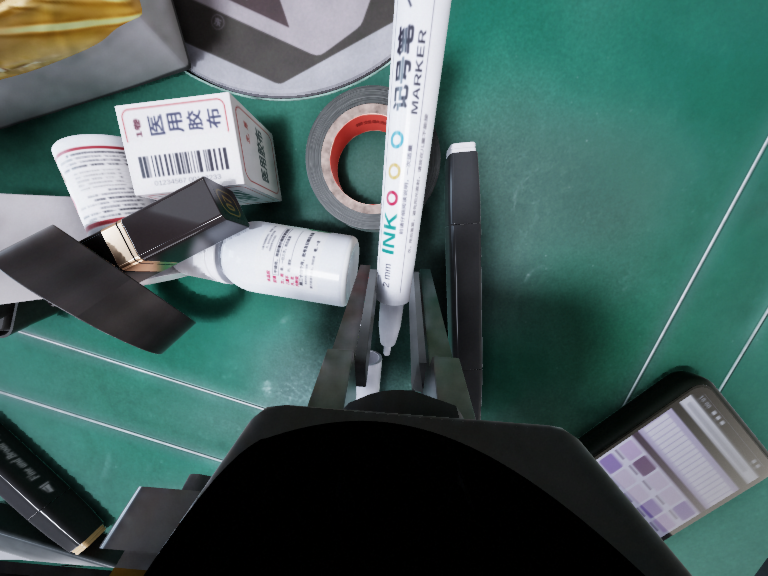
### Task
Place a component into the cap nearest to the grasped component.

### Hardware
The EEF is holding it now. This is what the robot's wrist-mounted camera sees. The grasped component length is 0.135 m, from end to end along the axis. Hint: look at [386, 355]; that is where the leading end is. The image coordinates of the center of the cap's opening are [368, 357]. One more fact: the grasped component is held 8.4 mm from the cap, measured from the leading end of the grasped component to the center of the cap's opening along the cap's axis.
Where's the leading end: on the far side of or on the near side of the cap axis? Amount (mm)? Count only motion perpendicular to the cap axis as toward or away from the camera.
10 mm to the near side
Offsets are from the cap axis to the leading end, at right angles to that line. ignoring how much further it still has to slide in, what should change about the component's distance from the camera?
make it farther
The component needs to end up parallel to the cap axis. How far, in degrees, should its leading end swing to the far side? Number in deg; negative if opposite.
-9
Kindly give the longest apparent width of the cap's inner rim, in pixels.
21
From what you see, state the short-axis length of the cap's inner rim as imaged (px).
12
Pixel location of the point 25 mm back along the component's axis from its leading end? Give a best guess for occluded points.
[390, 311]
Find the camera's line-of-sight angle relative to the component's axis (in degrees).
48
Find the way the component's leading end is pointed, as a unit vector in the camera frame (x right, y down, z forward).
[-0.07, 0.89, 0.45]
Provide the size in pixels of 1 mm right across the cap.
1.9
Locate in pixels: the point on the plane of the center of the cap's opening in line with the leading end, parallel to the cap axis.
[385, 369]
